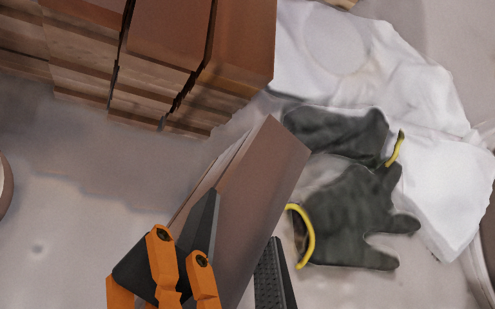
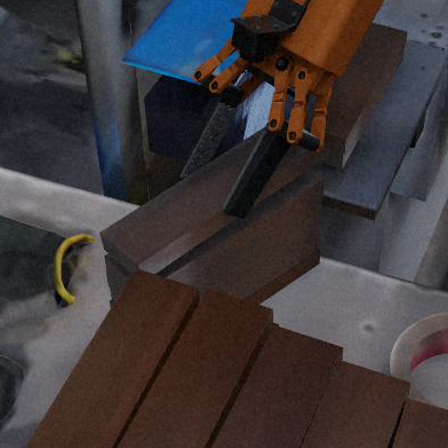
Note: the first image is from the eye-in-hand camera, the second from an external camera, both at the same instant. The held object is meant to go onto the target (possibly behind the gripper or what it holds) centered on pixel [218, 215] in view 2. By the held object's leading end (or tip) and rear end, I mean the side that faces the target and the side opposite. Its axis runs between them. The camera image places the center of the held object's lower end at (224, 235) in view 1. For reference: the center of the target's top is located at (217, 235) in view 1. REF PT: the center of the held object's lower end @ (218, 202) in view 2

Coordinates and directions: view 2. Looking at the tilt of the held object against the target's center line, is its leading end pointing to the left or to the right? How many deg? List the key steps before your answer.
Leading end at (218, 202)
10 mm back along its center line: (216, 192)
If it were straight, that would be at (218, 192)
The difference has a component of 1.2 px to the left
At about 1.37 px/mm, that's 1.2 / 1.37 = 0.9 mm
Its rear end leans asin(0.9 / 10) = 5° that way, so its leading end points to the right
Answer: right, 5°
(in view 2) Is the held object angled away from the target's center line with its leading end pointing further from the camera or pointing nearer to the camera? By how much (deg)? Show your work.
If it were straight, the held object would be seen about 45° from end-on
It's seen about 47° from end-on
Its rear end leans 47 - 45 = 2° further from the camera, so its leading end points nearer to the camera
Answer: nearer, 2°
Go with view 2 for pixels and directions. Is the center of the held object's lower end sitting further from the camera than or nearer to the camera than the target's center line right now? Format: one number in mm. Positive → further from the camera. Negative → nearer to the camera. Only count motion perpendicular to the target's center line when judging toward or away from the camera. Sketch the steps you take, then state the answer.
View 2: leading end at (218, 202), target at (218, 215)
View 1: leading end at (224, 235), target at (217, 235)
Let g be the gap along the axis, d the offset away from view 2's camera, and s the offset to the right in view 2
s ≈ 0.0 mm
In view 2 it looks 9.7 mm out along the axis: 0.69 g + 0.72 d = 9.7
In view 1 it looks -0.3 mm across the axis (down is positive): 0.96 d + 0.27 s = -0.3
Solving: g = 14.4 mm, d = -0.3 mm
Answer: -0.3
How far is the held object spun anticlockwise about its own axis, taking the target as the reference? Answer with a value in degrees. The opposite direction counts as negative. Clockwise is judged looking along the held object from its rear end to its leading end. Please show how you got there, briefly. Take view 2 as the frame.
Across its leading end, its midline runs from (122, 265) to (304, 145)
Matched to the target, that would run from (121, 264) to (305, 146)
So it's rolled about 1° anticlockwise
Answer: 1
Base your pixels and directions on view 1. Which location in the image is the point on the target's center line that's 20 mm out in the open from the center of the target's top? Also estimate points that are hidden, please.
(227, 235)
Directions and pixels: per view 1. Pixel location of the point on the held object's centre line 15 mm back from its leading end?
(234, 234)
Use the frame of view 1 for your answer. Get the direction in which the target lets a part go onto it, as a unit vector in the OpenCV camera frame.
[-0.41, 0.25, 0.88]
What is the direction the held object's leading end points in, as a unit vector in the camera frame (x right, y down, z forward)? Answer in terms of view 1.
[-0.49, 0.23, 0.84]
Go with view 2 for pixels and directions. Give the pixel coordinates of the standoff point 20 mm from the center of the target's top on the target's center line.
(218, 196)
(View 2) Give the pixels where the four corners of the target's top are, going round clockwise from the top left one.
(103, 255), (286, 148), (325, 178), (141, 293)
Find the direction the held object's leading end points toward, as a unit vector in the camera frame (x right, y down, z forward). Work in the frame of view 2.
[0.06, 0.71, 0.70]
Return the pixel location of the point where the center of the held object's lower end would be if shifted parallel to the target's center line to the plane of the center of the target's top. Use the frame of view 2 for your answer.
(219, 215)
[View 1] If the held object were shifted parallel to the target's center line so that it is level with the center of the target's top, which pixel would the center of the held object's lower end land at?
(217, 235)
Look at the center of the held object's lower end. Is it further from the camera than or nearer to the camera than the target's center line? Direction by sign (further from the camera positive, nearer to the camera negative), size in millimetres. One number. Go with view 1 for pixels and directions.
-0.1
